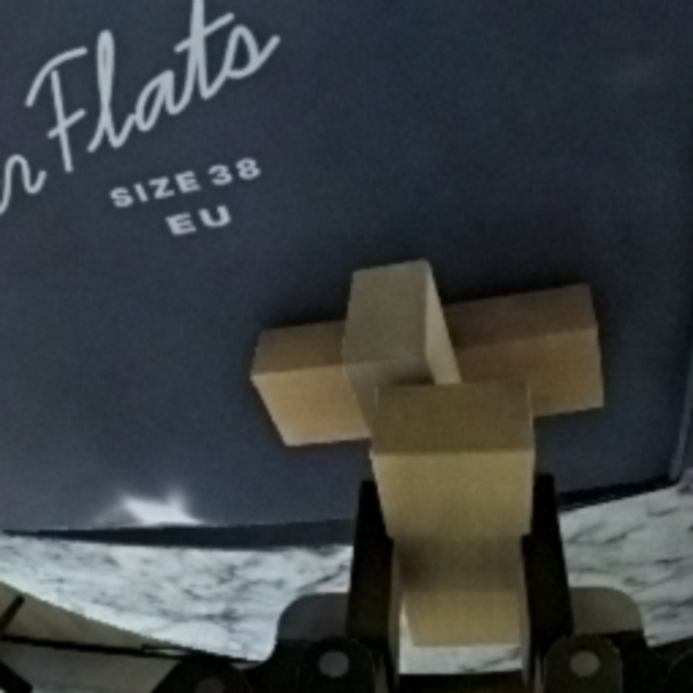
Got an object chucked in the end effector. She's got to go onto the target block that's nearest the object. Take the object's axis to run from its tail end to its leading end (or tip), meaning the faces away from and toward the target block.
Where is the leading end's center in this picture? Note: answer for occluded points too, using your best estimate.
[460, 507]
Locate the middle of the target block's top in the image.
[430, 490]
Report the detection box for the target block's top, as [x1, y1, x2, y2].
[346, 357, 492, 580]
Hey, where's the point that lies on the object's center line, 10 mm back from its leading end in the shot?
[461, 549]
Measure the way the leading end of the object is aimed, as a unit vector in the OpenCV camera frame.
[0.01, -0.60, 0.80]
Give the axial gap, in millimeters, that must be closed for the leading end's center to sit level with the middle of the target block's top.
1.1 mm
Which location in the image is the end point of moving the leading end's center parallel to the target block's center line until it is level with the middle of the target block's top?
[460, 502]
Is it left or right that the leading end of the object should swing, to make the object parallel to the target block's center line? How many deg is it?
0 degrees
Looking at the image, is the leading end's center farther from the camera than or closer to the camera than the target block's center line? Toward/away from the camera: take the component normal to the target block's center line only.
Farther
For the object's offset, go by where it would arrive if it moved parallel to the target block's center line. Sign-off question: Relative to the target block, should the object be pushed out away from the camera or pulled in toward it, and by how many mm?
In toward the camera, 4.4 mm
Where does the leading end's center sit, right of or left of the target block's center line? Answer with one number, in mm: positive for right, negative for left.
6.0
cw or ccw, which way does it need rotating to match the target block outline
ccw
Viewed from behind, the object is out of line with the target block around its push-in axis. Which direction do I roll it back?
Counterclockwise
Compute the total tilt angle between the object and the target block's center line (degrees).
1
